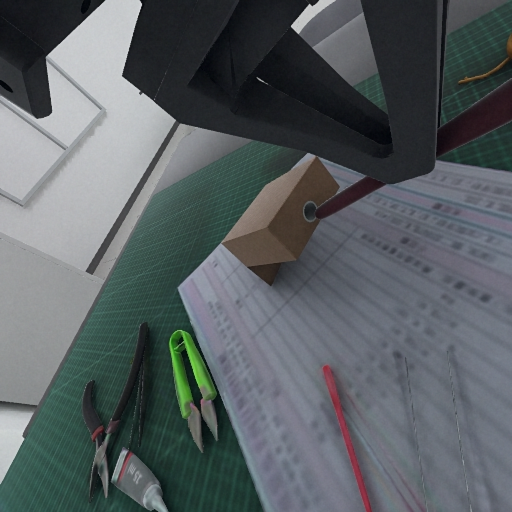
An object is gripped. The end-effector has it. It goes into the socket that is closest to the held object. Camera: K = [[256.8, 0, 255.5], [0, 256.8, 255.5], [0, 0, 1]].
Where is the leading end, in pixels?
(317, 214)
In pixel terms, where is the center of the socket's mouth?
(310, 211)
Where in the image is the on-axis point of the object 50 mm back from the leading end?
(399, 165)
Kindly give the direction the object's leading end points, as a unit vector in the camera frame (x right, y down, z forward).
[-0.36, 0.20, 0.91]
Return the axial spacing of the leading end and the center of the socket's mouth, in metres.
0.0043 m
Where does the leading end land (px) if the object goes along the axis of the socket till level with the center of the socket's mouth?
(312, 216)
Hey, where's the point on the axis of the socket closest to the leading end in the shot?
(316, 209)
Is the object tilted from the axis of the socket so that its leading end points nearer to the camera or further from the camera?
further
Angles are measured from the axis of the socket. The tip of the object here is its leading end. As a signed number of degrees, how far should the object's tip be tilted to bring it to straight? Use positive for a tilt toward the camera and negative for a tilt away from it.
+8°
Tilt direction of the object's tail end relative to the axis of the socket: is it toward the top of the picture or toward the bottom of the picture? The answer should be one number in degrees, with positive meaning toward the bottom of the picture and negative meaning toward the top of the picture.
-9
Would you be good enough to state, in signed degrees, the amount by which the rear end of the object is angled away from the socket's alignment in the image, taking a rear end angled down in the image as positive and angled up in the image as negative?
-9°
